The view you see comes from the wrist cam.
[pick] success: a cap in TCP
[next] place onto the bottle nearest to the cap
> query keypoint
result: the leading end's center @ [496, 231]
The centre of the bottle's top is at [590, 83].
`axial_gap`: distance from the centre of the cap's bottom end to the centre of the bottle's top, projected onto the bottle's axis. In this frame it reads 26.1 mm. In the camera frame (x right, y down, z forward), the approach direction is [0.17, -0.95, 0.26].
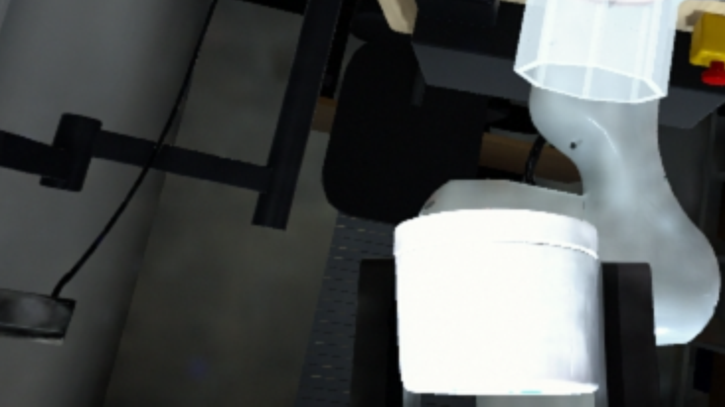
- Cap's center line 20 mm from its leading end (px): [494, 369]
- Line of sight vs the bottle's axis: 76 degrees
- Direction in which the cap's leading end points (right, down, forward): [0.00, -0.91, 0.41]
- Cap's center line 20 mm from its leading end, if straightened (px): [471, 367]
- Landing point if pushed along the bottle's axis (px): [525, 69]
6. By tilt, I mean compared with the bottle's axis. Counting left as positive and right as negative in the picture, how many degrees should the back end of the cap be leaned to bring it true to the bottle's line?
10°
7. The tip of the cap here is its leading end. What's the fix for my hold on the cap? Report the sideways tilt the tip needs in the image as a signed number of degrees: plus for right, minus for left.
10°
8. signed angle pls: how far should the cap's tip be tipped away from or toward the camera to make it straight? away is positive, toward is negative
-9°
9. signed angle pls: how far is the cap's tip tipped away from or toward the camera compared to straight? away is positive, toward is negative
+9°
